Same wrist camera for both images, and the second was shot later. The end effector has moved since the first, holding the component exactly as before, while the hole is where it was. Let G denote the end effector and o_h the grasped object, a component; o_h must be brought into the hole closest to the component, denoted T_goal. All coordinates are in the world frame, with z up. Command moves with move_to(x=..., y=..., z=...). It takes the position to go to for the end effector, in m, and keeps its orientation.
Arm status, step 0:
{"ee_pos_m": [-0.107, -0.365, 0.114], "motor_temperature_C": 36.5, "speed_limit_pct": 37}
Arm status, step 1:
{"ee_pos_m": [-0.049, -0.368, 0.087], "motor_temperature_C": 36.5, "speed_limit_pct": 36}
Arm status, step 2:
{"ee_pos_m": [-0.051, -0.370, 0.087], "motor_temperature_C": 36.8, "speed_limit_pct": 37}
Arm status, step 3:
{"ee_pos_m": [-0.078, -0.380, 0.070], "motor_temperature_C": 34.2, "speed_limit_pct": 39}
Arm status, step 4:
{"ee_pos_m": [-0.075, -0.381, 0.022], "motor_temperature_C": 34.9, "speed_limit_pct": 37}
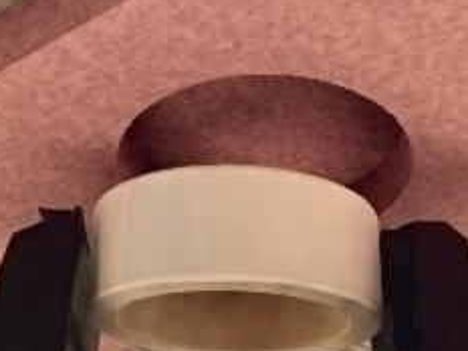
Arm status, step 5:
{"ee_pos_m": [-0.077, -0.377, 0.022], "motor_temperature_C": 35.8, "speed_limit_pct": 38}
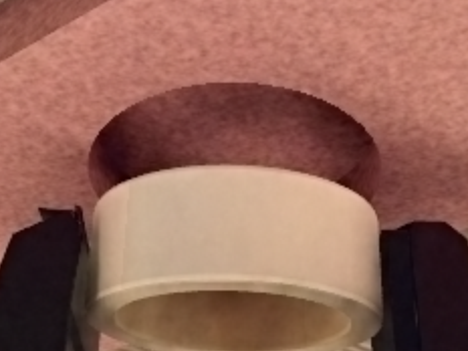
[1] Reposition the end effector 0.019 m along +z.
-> move_to(x=-0.077, y=-0.377, z=0.041)
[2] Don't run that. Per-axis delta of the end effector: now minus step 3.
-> [0.001, 0.003, -0.048]
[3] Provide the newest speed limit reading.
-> 38%
